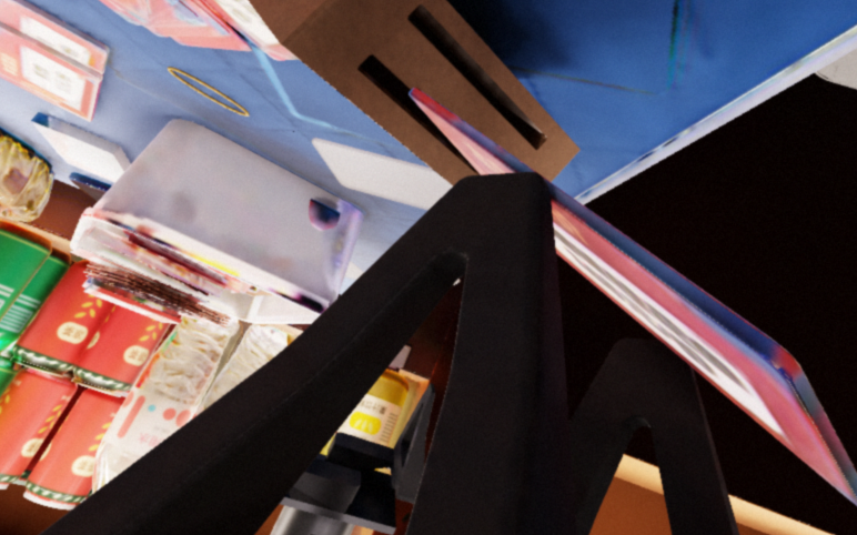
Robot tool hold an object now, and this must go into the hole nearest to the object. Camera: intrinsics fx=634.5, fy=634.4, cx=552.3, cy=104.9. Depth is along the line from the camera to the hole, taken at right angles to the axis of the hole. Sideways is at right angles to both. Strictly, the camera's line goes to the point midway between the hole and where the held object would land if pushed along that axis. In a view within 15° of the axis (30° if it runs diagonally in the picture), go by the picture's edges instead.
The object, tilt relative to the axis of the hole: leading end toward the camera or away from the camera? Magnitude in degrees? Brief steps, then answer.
If it were straight, the object would be seen about 39° from end-on
It's seen about 39° from end-on
Its tail end leans 39 - 39 = 0°
=> 0°

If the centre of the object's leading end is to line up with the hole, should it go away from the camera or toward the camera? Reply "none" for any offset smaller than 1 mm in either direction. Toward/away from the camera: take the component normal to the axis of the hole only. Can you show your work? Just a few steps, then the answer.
Leading end at [480, 168], hole at [441, 130]
Gap along the axis ≈ 28.2 mm
Pushed straight in, it lands at [431, 121]
Its miss has a component of 14.1 px toward the camera
Scale that way ≈ 3.2 px/mm
Offset = 14.1 / 3.2 = 4.4 mm
=> Away

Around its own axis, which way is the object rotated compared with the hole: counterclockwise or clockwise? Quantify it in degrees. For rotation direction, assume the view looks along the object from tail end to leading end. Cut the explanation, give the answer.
Clockwise, 5°

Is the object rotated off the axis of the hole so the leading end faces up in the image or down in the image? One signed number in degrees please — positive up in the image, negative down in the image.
-3
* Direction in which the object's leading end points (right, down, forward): [-0.58, -0.32, 0.75]
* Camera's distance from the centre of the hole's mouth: 17.1 cm
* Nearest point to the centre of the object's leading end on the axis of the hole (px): [491, 178]
